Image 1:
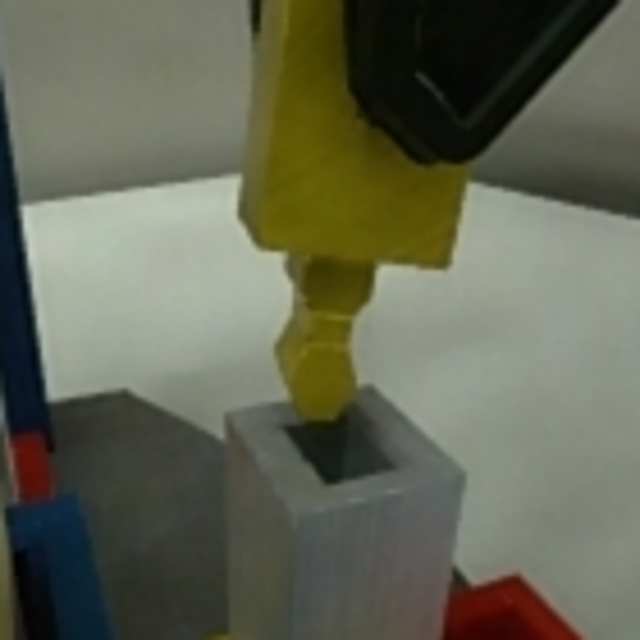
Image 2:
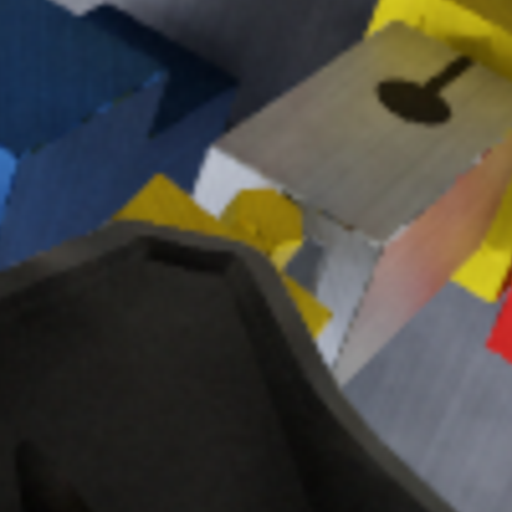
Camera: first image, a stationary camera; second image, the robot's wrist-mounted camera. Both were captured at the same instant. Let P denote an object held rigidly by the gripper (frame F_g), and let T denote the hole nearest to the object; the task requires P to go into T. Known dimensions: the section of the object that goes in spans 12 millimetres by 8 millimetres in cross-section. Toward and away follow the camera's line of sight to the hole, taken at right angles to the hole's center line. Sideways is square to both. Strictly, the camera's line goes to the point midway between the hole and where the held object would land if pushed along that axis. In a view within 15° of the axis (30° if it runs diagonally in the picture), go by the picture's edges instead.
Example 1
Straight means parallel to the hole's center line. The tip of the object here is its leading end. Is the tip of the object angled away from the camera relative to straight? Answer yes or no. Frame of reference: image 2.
yes

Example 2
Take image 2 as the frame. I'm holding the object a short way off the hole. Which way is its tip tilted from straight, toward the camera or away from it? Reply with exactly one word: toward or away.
away

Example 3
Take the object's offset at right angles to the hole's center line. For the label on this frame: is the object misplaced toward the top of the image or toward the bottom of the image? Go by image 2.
Top

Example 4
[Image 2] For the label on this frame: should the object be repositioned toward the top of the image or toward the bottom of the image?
Bottom

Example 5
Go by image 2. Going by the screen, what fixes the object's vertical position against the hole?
Bring it lower

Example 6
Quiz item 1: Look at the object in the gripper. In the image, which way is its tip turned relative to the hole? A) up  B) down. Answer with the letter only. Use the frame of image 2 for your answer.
A

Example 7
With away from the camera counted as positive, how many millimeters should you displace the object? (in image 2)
4.5 mm

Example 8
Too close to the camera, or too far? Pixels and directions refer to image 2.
Too close.

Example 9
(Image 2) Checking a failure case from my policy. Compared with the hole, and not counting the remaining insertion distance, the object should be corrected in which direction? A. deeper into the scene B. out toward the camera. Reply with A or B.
A

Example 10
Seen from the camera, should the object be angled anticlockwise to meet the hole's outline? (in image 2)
Yes

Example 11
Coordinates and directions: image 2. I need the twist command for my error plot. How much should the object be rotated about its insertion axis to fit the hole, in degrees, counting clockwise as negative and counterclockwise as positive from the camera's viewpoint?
14°
